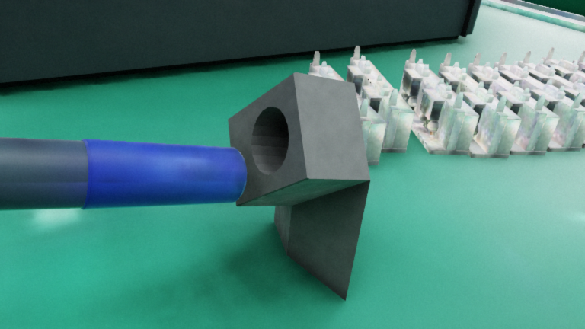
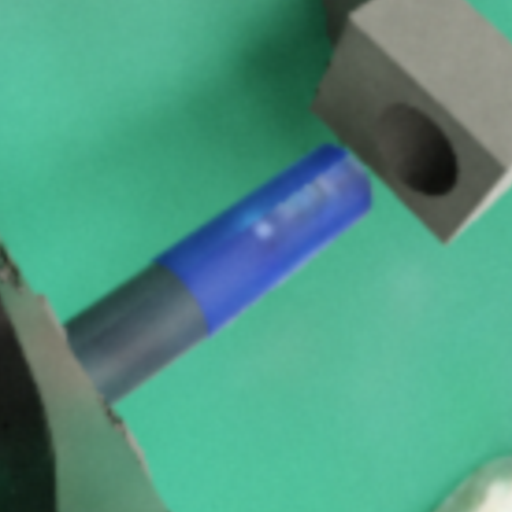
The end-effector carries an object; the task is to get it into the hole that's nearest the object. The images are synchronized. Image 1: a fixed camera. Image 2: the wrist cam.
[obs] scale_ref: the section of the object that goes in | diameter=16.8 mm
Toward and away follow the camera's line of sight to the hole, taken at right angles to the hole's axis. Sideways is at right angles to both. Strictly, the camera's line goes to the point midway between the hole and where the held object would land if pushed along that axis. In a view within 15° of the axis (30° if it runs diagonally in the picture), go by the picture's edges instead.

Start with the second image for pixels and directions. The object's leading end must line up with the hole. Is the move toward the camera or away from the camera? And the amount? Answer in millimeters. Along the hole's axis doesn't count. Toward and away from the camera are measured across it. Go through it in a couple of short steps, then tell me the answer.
The second image: leading end at (345, 176), hole at (414, 150)
The first image: leading end at (234, 174), hole at (269, 140)
Let g be the gap along the axis, d the offset away from the second image's camera, and s the offset downward in the second image
s ≈ -4.3 mm
In the second image it looks 13.7 mm out along the axis: 0.8 g + 0.59 d + 0.01 s = 13.7
In the first image it looks 11.0 mm across the axis (down is positive): 0.99 d - 0.14 s = 11.0
Solving: g = 9.4 mm, d = 10.5 mm
Answer: toward, 10.5 mm

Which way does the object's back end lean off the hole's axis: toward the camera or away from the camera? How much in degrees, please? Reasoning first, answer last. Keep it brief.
Leading end at (345, 176)
50 mm back along its center line: (144, 324)
If it were straight, that would be at (147, 326)
The difference has a component of 1.6 px away from the camera
At about 1.72 px/mm, that's 1.6 / 1.72 = 0.9 mm
Its back end leans asin(0.9 / 50) = 1° that way, so its leading end points toward the camera
Answer: away, 1°
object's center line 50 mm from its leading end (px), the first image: (46, 174)
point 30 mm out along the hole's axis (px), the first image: (174, 133)
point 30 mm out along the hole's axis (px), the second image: (306, 237)
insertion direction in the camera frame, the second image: [0.78, -0.51, 0.36]
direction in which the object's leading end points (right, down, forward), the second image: [0.79, -0.51, 0.34]
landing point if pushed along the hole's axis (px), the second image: (376, 152)
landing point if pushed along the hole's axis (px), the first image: (261, 175)
